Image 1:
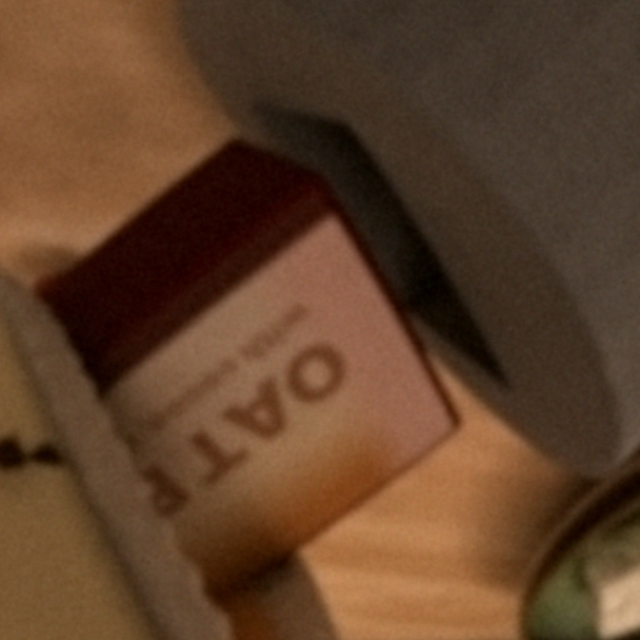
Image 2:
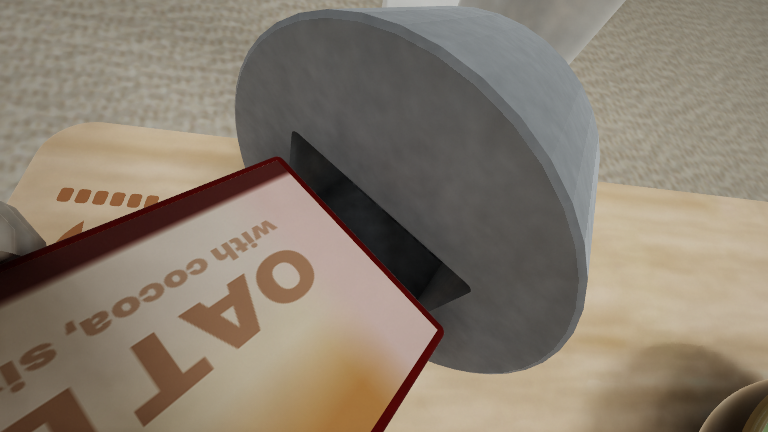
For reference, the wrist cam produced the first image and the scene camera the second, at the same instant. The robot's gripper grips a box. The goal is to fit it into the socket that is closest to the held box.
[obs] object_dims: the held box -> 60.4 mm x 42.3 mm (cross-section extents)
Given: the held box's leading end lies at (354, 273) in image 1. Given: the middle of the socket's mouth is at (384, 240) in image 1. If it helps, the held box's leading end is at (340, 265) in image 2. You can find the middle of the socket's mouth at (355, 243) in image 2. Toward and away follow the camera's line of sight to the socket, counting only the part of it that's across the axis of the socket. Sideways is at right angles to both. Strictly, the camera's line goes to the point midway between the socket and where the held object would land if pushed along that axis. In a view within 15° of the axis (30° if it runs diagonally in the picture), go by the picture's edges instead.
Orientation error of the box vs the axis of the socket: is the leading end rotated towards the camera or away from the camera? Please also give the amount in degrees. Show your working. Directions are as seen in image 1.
Leading end at (354, 273)
50 mm back along its center line: (150, 431)
If it were straight, that would be at (162, 444)
The difference has a component of 1.3 px towards the camera
At about 1.2 px/mm, that's 1.3 / 1.2 = 1.1 mm
Its rear end leans asin(1.1 / 50) = 1° that way, so its leading end points away from the camera
Answer: Away, 1°

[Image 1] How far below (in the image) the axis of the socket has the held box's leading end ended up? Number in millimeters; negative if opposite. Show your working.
Leading end at (354, 273), socket at (384, 240)
Gap along the axis ≈ 8.5 mm
Pushed straight in, it lands at (385, 245)
Its miss has a component of 4.2 px down in the image
Scale that way ≈ 5.28 px/mm
Offset = 4.2 / 5.28 = 0.8 mm
Answer: 0.8

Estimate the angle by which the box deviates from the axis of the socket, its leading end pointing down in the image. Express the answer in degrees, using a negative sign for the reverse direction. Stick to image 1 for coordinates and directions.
4

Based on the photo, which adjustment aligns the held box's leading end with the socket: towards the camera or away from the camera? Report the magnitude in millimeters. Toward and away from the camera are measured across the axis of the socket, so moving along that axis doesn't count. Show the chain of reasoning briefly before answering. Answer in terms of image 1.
Image 1: leading end at (354, 273), socket at (384, 240)
Image 2: leading end at (340, 265), socket at (355, 243)
Let g be the gap along the axis, d the offset away from image 1's camera, and s the offset downward in image 1
s ≈ 0.8 mm
In image 1 it looks 8.7 mm out along the axis: 0.98 g + 0.22 d = 8.7
In image 2 it looks 1.8 mm across the axis (down is positive): 0.64 d + 0.77 s = 1.8
Solving: g = 8.5 mm, d = 1.8 mm
Answer: Towards, 1.8 mm

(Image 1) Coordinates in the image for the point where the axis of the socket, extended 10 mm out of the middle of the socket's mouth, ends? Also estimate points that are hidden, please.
(346, 274)

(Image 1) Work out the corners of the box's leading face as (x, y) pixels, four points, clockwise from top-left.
(235, 132), (319, 166), (467, 427), (372, 337)

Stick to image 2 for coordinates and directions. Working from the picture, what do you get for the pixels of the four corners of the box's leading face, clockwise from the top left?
(279, 151), (450, 330), (385, 348), (278, 228)

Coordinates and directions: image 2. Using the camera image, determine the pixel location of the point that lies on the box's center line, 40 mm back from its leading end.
(201, 380)

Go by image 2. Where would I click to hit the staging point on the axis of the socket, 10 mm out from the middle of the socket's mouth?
(333, 263)

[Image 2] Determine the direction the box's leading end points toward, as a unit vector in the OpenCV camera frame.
[0.63, -0.49, 0.60]

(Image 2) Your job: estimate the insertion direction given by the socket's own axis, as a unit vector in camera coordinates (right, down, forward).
[0.58, -0.53, 0.62]

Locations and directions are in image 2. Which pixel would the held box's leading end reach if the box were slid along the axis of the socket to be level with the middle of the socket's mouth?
(358, 248)

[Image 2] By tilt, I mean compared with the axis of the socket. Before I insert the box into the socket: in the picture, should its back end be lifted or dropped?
Dropped
